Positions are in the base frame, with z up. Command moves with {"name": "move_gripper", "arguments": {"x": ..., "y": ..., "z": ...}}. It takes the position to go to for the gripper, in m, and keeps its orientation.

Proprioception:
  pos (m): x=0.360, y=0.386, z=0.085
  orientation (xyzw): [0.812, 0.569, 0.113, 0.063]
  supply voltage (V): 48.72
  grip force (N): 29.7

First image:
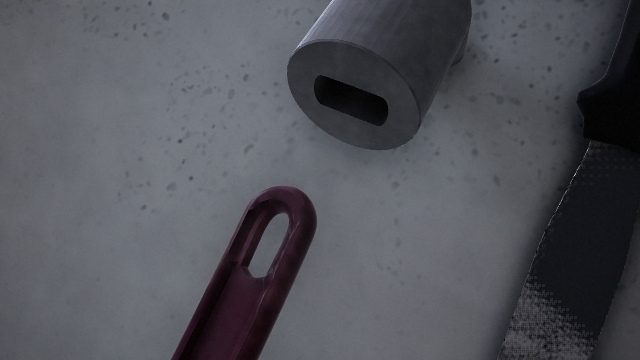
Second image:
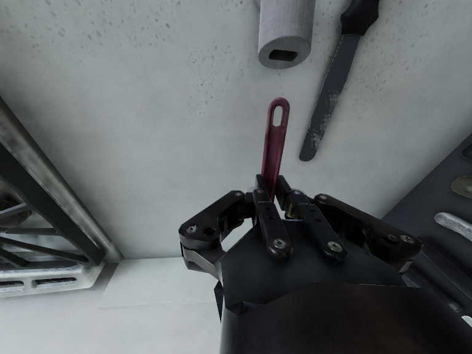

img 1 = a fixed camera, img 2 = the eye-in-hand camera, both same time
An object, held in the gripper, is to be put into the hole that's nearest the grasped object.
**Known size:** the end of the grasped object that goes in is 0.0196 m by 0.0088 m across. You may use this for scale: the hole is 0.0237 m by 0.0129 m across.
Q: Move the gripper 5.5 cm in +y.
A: {"name": "move_gripper", "arguments": {"x": 0.360, "y": 0.441, "z": 0.085}}
